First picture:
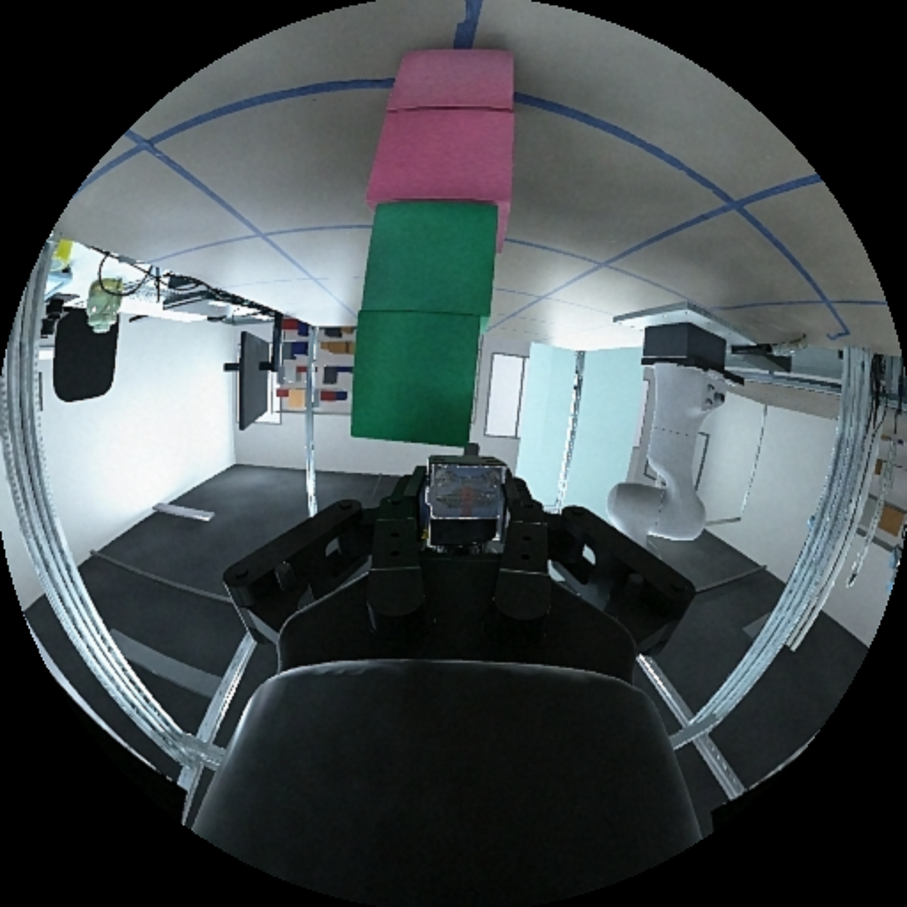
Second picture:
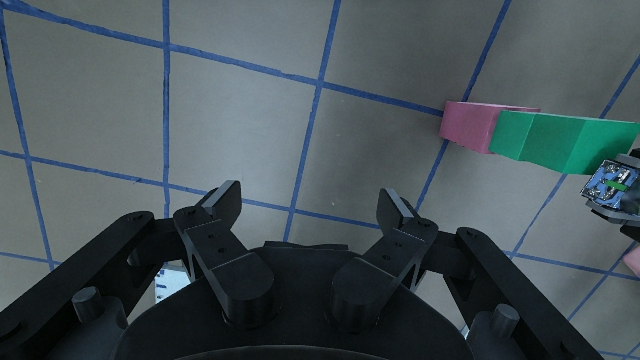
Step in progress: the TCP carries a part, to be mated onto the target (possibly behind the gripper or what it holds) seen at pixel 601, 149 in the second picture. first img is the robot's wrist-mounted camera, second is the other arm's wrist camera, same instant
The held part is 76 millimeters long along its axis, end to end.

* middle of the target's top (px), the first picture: (418, 432)
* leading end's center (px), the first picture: (465, 459)
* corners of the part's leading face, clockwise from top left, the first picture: (427, 454), (496, 456), (509, 464), (428, 462)
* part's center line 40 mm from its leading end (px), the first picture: (461, 540)
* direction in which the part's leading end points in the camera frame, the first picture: [0.04, -0.99, -0.12]
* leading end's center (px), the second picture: (602, 178)
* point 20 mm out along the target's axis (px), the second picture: (630, 155)
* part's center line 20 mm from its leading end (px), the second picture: (633, 189)
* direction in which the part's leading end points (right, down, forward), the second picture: [-0.12, -0.42, 0.90]
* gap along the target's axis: 0.0106 m
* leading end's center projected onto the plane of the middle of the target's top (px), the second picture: (589, 174)
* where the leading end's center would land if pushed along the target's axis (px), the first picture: (467, 436)
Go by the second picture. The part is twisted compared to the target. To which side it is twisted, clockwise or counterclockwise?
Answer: Clockwise
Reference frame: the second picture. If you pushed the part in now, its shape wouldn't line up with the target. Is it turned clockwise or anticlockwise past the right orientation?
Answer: It's turned clockwise past it.
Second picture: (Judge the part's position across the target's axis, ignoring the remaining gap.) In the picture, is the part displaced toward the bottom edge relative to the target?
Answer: Yes
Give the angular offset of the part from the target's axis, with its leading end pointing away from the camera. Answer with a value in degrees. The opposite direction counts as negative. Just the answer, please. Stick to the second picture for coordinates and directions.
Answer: -7
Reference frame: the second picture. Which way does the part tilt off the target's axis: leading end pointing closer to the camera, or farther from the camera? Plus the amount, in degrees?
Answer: closer, 7°
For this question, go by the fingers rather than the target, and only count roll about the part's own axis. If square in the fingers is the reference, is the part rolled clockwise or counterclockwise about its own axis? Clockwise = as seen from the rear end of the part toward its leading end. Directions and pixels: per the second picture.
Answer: clockwise
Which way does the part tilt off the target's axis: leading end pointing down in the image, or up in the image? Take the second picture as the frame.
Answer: up
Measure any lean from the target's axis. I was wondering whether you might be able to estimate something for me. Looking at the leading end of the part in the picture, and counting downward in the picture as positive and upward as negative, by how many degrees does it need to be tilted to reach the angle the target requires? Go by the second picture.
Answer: +2°
